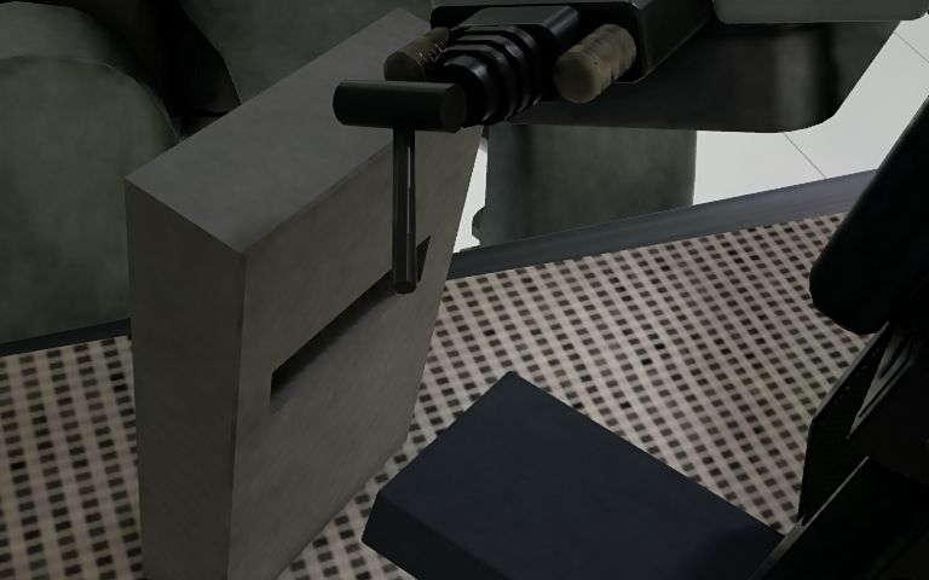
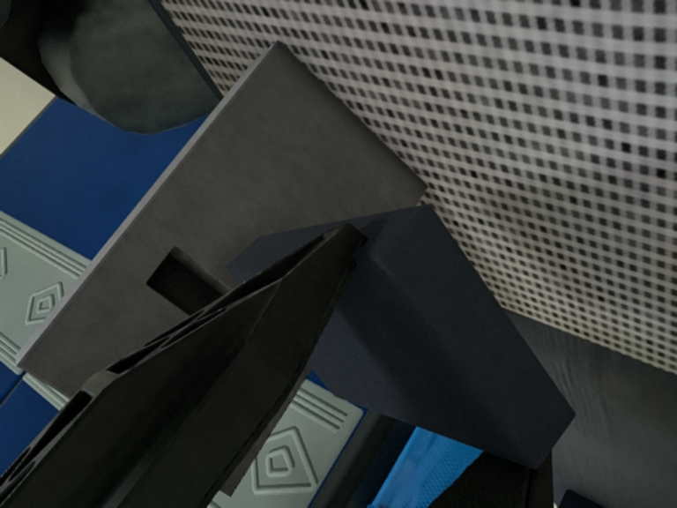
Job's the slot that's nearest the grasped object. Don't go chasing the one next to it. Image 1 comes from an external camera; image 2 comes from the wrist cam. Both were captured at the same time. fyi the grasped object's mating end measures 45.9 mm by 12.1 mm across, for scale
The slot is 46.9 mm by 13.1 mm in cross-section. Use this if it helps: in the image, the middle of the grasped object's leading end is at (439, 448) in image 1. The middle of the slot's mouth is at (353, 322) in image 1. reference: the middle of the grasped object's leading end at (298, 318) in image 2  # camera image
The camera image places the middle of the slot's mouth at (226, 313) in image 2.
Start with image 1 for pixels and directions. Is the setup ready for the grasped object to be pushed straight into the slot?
No. Turn the grasped object 12° counterclockwise, as seen from its rear end. Move the grasped object 10.5 mm toward the top of the picture. Then slide it straight in.
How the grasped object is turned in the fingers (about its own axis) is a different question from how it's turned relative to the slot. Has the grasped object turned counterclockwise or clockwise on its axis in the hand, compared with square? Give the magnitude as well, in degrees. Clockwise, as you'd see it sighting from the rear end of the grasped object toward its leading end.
Clockwise, 6°
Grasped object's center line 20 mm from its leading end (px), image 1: (533, 510)
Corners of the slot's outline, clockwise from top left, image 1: (272, 372), (430, 234), (420, 280), (267, 419)
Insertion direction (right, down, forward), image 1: [-0.82, -0.51, 0.28]
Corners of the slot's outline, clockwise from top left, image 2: (174, 245), (299, 340), (274, 377), (145, 283)
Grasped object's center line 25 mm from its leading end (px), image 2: (343, 325)
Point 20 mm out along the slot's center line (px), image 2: (250, 317)
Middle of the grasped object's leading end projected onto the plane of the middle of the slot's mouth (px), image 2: (261, 312)
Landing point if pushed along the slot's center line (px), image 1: (321, 369)
